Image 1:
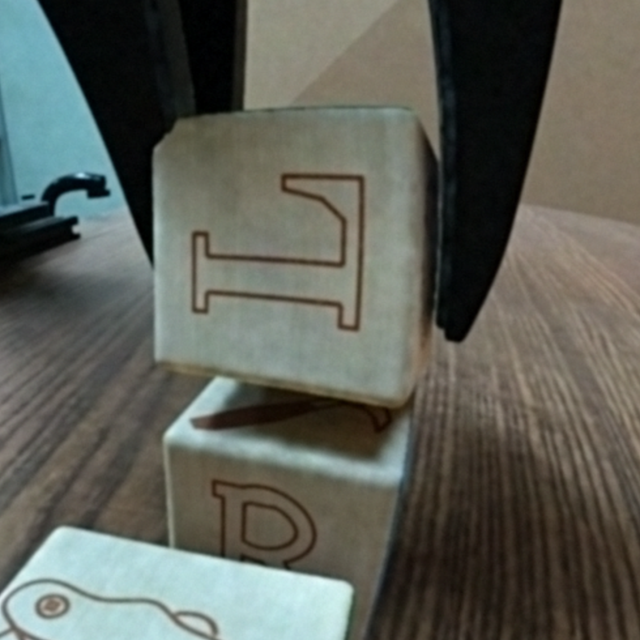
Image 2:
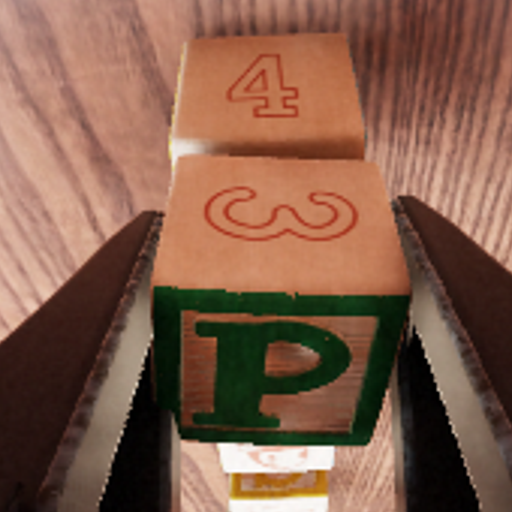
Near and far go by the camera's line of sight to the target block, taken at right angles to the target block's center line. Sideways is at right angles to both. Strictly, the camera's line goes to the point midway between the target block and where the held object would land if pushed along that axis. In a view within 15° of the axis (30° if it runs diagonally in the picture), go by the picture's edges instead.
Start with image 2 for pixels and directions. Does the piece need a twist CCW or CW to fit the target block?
It needs a 5° twist CCW.
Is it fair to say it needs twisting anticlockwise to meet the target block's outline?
Yes
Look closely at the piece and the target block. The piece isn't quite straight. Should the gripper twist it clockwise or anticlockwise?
anticlockwise
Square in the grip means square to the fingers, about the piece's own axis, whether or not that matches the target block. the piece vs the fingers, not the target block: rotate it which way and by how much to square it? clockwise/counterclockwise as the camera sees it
counterclockwise, 6°
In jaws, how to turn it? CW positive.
-6°
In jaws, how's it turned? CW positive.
+6°
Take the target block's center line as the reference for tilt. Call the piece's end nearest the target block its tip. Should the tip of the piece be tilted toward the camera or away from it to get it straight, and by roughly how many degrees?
Toward the camera, 11°
